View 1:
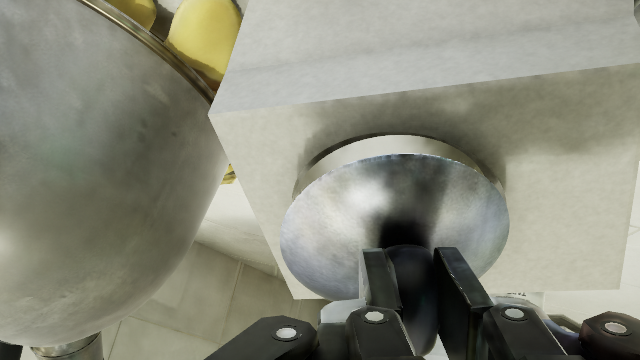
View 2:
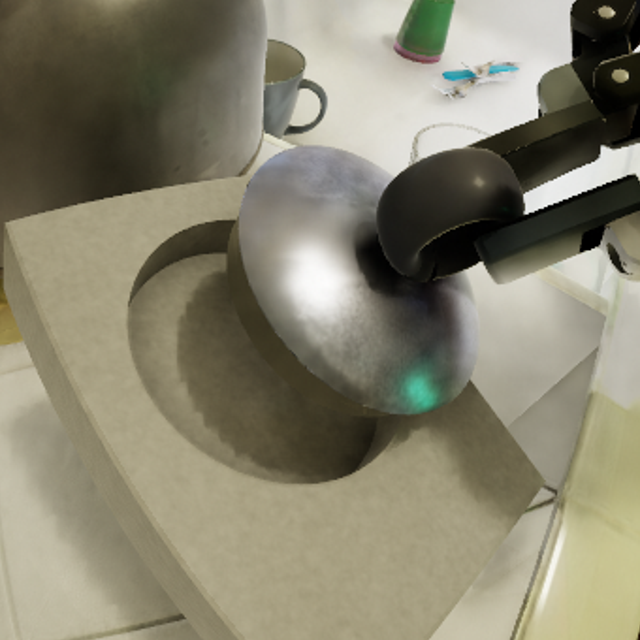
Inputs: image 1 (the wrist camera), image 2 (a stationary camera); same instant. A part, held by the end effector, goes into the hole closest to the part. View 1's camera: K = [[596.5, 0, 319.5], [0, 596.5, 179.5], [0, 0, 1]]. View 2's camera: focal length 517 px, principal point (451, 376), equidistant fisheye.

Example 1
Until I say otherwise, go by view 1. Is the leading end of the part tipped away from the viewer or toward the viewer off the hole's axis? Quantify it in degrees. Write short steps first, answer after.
Leading end at (389, 213)
30 mm back along its center line: (399, 283)
If it were straight, that would be at (384, 286)
The difference has a component of 2.3 px toward the viewer
At about 1.93 px/mm, that's 2.3 / 1.93 = 1.2 mm
Its tail end leans asin(1.2 / 30) = 2° that way, so its leading end points away from the viewer
Final answer: Away, 2°
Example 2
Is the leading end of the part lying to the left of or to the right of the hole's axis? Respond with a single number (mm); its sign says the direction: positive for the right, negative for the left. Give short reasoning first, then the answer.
Leading end at (389, 213), hole at (396, 213)
Gap along the axis ≈ 13.6 mm
Pushed straight in, it lands at (391, 185)
Its miss has a component of 6.7 px to the left
Scale that way ≈ 2.76 px/mm
Offset = 6.7 / 2.76 = 2.4 mm
Final answer: -2.4
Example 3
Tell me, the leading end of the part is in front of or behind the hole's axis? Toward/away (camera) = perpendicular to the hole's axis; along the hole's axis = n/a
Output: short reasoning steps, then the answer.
View 1: leading end at (389, 213), hole at (396, 213)
View 2: leading end at (345, 290), hole at (280, 334)
Let g be the gap along the axis, d the offset away from view 1's camera, and s the offset to the right in view 1
s ≈ -2.4 mm
In view 1 it looks 0.1 mm out along the axis: 0.74 g + 0.67 d = 0.1
In view 2 it looks 19.1 mm out along the axis: 0.67 g - 0.61 d - 0.43 s = 19.1
Solving: g = 13.5 mm, d = -14.8 mm
Final answer: In front
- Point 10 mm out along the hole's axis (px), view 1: (395, 233)
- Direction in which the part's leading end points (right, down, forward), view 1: [-0.02, -0.67, 0.74]
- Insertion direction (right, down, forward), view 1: [0.13, -0.70, 0.70]
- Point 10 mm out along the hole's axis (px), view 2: (297, 312)
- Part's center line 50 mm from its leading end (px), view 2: (495, 182)
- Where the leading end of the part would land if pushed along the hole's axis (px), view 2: (321, 319)
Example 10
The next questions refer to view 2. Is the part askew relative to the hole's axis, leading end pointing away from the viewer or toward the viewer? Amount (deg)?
Away, 3°
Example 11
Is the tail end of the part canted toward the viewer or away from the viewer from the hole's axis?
Toward
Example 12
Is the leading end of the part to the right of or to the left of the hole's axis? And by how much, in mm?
Right, 6.1 mm
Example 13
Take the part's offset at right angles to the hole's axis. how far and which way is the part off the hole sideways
6.1 mm right
